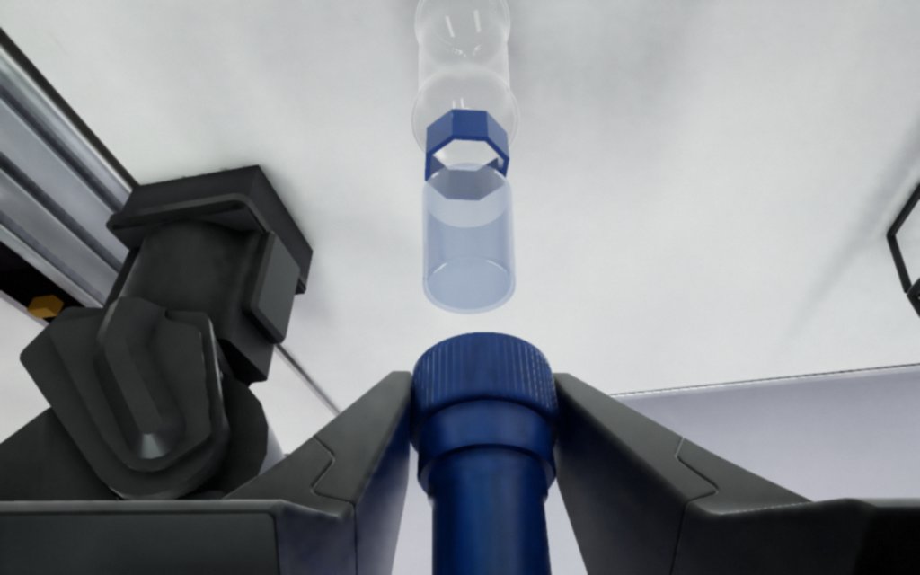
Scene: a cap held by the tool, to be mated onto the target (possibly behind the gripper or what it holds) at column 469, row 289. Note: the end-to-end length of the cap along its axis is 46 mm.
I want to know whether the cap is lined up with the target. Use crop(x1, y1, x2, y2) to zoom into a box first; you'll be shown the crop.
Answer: crop(290, 145, 720, 575)
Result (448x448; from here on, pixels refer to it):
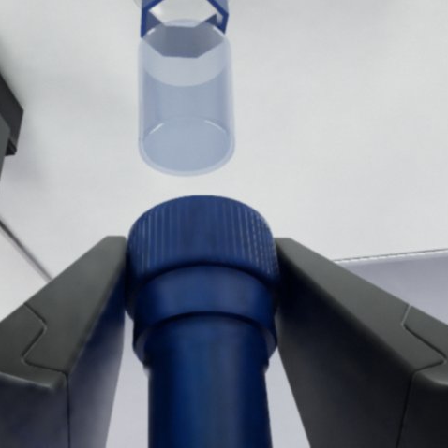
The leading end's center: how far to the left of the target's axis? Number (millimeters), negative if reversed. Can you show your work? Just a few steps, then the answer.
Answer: Leading end at (199, 243), target at (186, 150)
Gap along the axis ≈ 19.7 mm
Pushed straight on, it lands at (196, 161)
Its miss has a component of 9.3 px to the right
Scale that way ≈ 4.76 px/mm
Offset = 9.3 / 4.76 = 2.0 mm
=> -2.0
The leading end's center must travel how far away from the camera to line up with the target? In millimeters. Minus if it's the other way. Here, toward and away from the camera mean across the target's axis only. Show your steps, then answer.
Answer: Leading end at (199, 243), target at (186, 150)
Gap along the axis ≈ 19.7 mm
Pushed straight on, it lands at (196, 161)
Its miss has a component of 11.4 px further from the camera
Scale that way ≈ 2.83 px/mm
Offset = 11.4 / 2.83 = 4.0 mm
=> -4.0
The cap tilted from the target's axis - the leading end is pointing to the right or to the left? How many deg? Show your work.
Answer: Leading end at (199, 243)
30 mm back along its center line: (207, 398)
If it were straight, that would be at (206, 410)
The difference has a component of 1.5 px to the right
At about 6.38 px/mm, that's 1.5 / 6.38 = 0.2 mm
Its back end leans asin(0.2 / 30) = 0° that way
=> 0°
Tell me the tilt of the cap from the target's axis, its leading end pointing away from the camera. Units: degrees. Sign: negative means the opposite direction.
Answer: 11
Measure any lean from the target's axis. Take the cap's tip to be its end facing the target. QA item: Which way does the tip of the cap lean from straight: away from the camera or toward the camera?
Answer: The tip leans 11° away from the camera.
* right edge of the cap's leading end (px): (272, 241)
